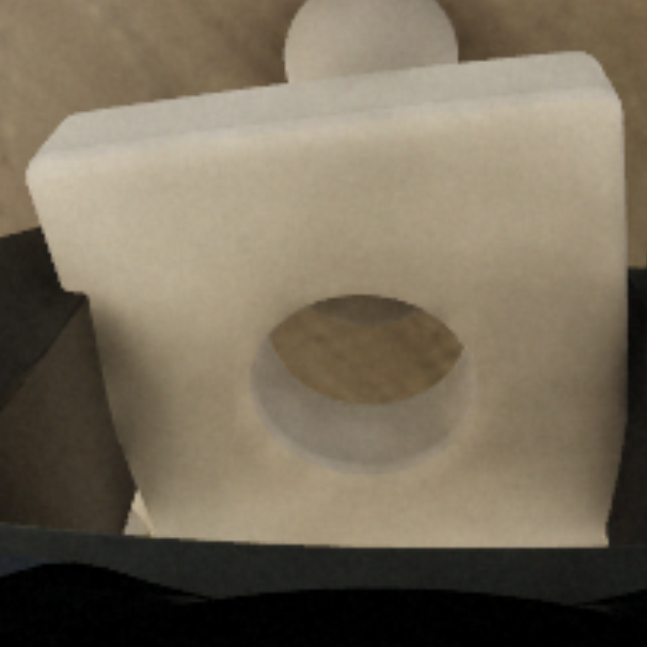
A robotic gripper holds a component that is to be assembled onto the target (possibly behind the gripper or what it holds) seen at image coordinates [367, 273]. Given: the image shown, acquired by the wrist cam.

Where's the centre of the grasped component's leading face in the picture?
x=363, y=320
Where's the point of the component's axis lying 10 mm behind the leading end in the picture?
x=358, y=390
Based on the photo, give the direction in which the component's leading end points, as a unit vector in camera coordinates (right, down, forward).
[0.05, -0.48, 0.87]
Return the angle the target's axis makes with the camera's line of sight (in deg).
31
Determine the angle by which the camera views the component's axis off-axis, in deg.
34
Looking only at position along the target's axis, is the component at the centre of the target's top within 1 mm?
Yes
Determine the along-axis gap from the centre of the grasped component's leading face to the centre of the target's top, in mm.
1
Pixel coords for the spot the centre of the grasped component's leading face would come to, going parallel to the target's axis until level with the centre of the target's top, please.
x=363, y=315
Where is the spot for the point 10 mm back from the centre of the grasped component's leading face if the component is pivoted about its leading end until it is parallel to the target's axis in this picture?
x=361, y=389
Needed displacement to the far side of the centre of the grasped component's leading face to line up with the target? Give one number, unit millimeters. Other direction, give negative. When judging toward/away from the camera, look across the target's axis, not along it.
-4
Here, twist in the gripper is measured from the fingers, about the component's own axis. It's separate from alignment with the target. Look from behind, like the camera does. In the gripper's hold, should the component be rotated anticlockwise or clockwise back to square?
It should be rotated clockwise by 9 degrees.
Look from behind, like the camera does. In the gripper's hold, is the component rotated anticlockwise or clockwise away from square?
It's rotated anticlockwise by 9 degrees.
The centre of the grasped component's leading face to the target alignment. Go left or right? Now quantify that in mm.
0 mm
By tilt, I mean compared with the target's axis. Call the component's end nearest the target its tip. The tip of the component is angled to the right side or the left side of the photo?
It is angled to the right side.
